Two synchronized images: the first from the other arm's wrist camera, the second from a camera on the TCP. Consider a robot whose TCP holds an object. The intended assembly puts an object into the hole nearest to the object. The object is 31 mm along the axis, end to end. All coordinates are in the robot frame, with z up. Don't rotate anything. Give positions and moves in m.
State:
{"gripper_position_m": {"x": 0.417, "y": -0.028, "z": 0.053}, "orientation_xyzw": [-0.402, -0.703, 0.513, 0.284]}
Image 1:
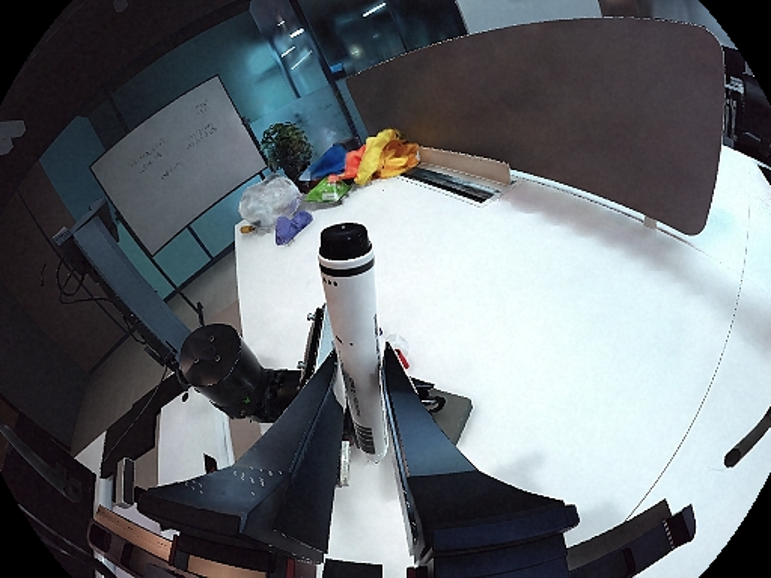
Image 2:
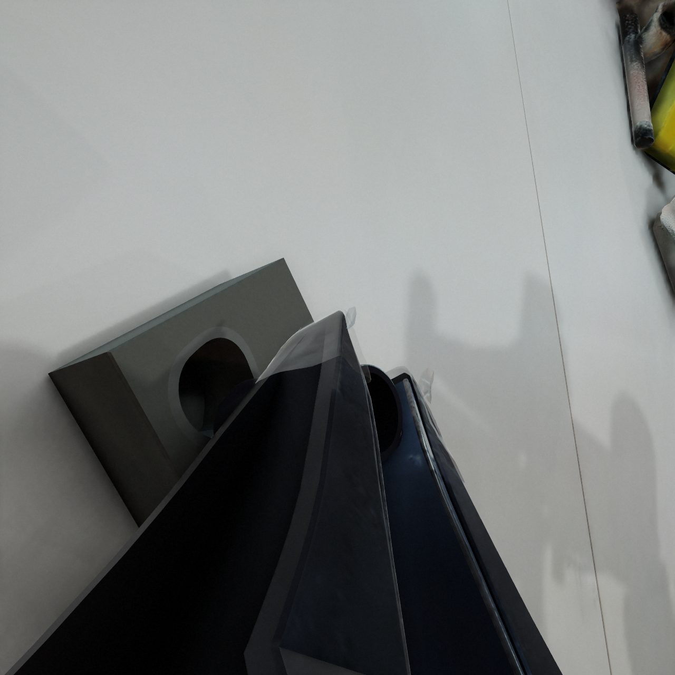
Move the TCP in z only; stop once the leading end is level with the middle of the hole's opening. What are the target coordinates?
{"x": 0.417, "y": -0.028, "z": 0.046}
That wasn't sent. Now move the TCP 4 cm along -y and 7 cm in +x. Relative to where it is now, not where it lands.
{"x": 0.070, "y": -0.040, "z": 0.000}
